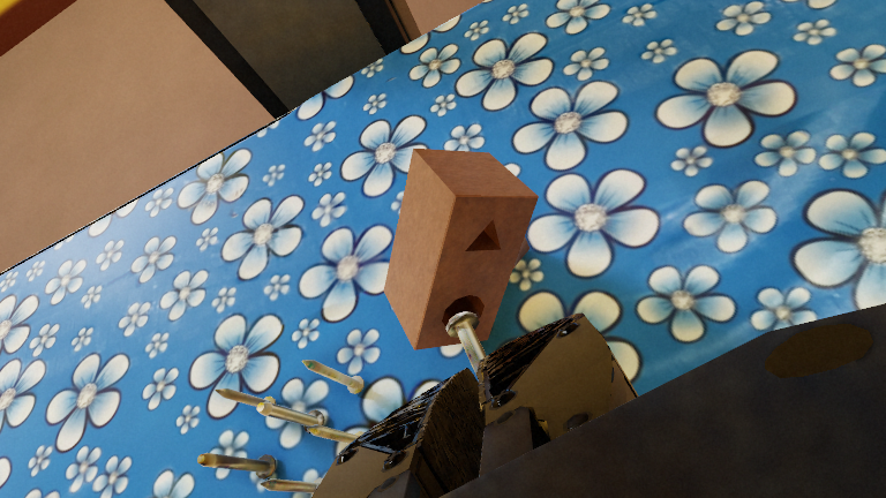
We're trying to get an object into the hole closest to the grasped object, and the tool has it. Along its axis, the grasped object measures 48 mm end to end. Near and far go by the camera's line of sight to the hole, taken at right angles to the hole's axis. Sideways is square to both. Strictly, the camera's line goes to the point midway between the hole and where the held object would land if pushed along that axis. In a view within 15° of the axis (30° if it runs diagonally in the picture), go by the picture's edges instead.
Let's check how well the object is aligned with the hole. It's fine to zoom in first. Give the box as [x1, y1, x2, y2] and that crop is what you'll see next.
[410, 260, 530, 380]
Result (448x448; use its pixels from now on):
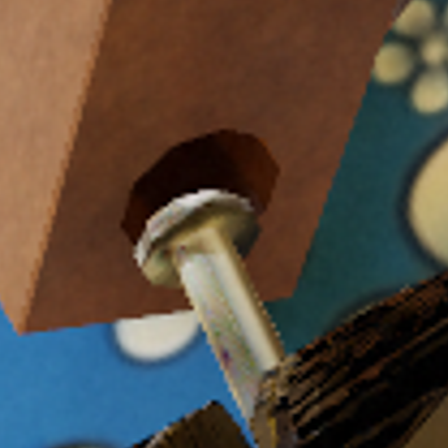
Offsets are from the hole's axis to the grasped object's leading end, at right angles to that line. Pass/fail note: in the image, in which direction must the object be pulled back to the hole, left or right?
Right
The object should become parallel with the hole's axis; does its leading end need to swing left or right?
left
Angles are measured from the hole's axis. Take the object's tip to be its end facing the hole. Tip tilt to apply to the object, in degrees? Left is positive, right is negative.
+7°
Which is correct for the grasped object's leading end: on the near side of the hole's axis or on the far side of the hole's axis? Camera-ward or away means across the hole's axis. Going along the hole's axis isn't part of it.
near side
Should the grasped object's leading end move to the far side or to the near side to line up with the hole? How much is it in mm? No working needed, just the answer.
far side, 7 mm
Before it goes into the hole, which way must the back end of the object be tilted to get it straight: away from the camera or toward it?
The back end must be tilted 7° toward the camera.
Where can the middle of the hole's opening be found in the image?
[201, 197]
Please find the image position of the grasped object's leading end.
[187, 218]
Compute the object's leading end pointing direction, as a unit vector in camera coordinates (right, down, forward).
[-0.34, -0.68, 0.65]
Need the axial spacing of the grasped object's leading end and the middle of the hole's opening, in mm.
7 mm
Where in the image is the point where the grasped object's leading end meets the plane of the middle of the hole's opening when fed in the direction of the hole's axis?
[156, 171]
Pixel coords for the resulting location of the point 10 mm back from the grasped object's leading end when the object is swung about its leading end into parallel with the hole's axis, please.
[236, 293]
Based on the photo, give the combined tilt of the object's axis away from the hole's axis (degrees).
10 degrees
